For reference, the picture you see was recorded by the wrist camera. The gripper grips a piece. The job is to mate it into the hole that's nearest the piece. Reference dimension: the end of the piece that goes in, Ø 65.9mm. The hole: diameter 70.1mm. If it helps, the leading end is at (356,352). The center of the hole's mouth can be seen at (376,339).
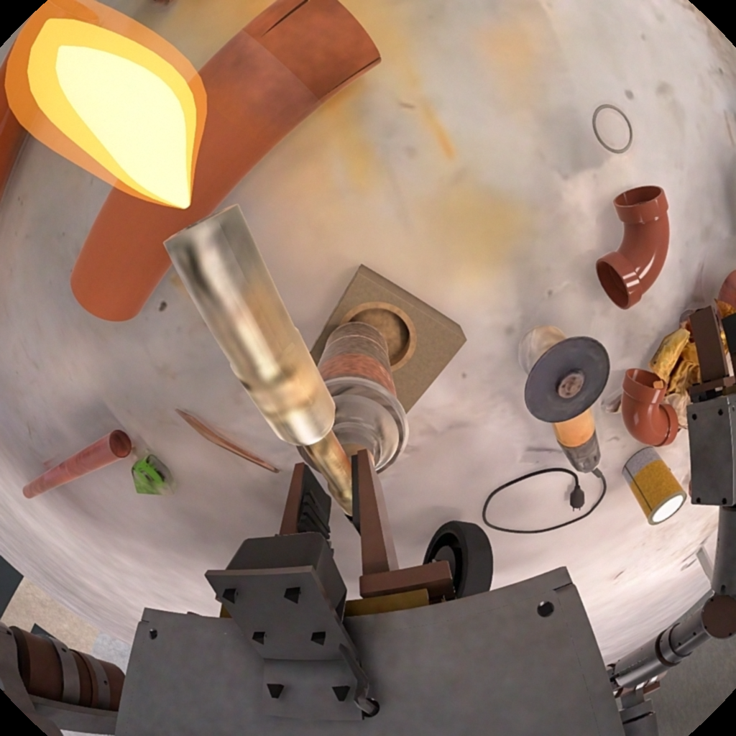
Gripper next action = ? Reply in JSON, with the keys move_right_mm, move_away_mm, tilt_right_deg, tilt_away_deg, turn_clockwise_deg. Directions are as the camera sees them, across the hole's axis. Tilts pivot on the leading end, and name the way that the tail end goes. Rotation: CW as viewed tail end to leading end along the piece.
{"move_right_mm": 18.8, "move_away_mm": -15.1, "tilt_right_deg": -2, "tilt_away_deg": 10, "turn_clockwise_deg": 0}
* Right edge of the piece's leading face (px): (387,356)
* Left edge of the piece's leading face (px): (325,348)
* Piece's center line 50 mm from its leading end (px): (354,368)
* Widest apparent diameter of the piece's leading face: 63 px
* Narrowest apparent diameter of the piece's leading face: 60 px
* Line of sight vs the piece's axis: 17°
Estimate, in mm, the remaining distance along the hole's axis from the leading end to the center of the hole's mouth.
Hard to tell from this far: roughly 0 to 20 mm. A closer look would help.
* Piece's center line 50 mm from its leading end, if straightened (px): (351,376)
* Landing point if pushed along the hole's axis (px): (357,349)
